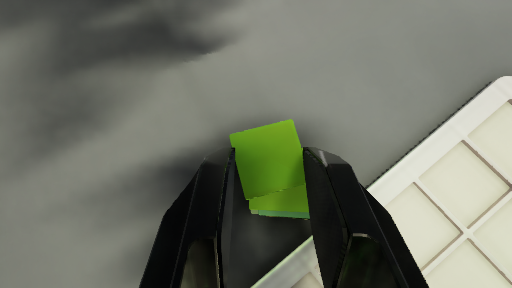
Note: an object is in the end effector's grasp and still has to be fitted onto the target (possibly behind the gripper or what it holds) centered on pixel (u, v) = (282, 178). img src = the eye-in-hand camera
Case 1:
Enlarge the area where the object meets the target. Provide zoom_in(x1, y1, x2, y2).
zoom_in(200, 90, 370, 260)
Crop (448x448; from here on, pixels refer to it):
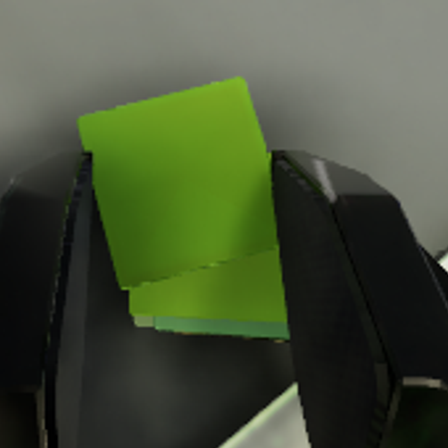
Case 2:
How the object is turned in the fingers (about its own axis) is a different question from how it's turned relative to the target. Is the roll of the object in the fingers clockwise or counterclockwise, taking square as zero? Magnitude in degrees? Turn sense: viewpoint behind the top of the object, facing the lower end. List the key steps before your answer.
Across its lower end, its midline runs from (98, 205) to (265, 160)
Square in the fingers, that would run from (95, 179) to (269, 185)
So it's rolled about 17° counterclockwise
Final answer: counterclockwise, 17°
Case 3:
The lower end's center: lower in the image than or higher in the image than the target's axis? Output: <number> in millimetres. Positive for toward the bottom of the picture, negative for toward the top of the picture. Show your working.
Lower end at (182, 182), target at (216, 233)
Gap along the axis ≈ 6.3 mm
Pushed straight on, it lands at (184, 190)
Its miss has a component of 43.4 px toward the top of the picture
Scale that way ≈ 6.21 px/mm
Offset = 43.4 / 6.21 = 7.0 mm
Final answer: -7.0
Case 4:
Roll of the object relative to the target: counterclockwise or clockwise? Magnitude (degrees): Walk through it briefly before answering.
Across its lower end, its midline runs from (98, 205) to (265, 160)
Matched to the target, that would run from (95, 178) to (269, 187)
So it's rolled about 18° counterclockwise
Final answer: counterclockwise, 18°
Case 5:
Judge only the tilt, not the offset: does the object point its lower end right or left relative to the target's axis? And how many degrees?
Can't tell exactly from this view: probably between 23° left and 8° right. A closer look or another angle would help.
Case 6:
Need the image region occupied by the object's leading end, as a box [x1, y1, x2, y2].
[76, 81, 291, 291]
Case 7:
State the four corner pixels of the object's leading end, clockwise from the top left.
(76, 122), (240, 81), (291, 244), (120, 291)
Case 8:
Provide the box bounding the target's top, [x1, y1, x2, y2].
[127, 148, 302, 324]
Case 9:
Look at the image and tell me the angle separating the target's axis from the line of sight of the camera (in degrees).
7°
